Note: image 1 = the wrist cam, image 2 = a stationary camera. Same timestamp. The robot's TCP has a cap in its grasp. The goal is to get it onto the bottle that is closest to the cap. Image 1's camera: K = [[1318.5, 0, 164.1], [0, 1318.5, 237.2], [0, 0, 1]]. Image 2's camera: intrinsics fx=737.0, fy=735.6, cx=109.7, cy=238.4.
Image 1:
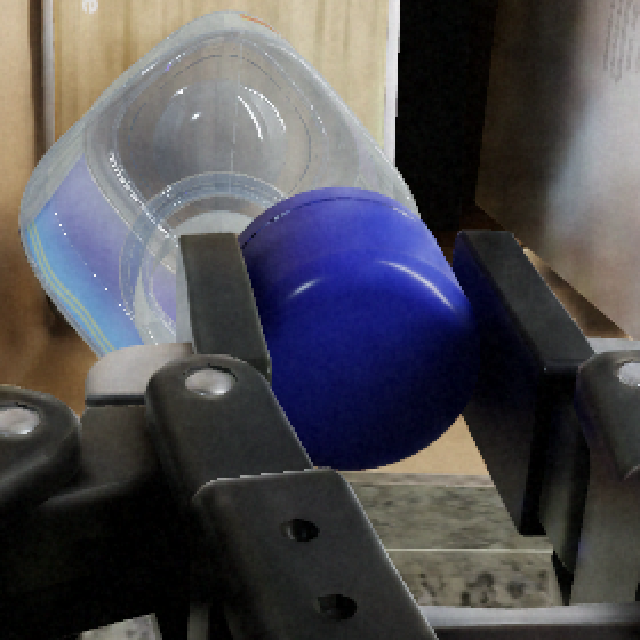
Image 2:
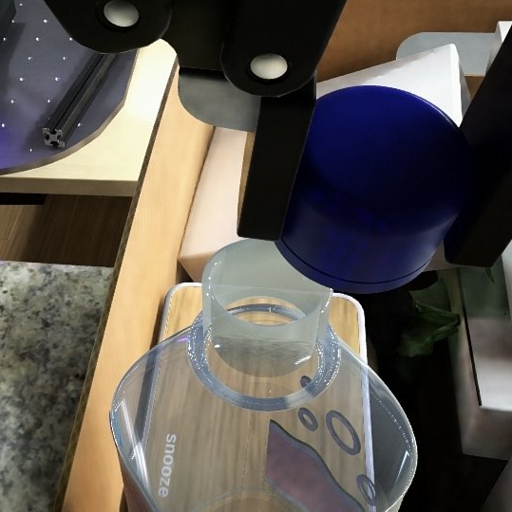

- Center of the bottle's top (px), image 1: [221, 306]
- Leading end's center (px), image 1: [330, 291]
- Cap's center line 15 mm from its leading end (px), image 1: [351, 346]
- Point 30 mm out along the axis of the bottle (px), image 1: [222, 367]
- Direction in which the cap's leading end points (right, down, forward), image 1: [-0.05, -0.41, 0.91]
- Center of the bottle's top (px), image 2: [266, 281]
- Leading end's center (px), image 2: [350, 221]
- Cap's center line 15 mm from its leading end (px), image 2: [370, 172]
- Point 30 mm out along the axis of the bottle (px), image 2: [274, 162]
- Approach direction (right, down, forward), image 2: [0.10, 0.70, 0.70]
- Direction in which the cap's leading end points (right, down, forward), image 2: [0.05, 0.52, 0.85]
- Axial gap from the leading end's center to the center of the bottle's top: 12.5 mm
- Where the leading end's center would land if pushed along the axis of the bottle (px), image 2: [342, 266]
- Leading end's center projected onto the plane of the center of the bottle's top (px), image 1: [323, 270]

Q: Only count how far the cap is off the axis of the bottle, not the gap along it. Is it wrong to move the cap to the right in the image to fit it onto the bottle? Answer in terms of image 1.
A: Yes

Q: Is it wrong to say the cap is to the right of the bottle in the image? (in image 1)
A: No

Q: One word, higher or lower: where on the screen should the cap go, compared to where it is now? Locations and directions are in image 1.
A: lower

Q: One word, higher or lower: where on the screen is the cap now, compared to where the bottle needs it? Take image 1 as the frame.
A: higher

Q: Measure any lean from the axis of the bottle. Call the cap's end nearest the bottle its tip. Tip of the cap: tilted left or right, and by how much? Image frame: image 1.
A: Left by 5°

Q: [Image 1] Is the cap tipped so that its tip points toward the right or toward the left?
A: Its tip points toward the left.

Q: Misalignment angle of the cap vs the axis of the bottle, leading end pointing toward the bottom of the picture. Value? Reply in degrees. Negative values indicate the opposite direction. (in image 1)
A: -13
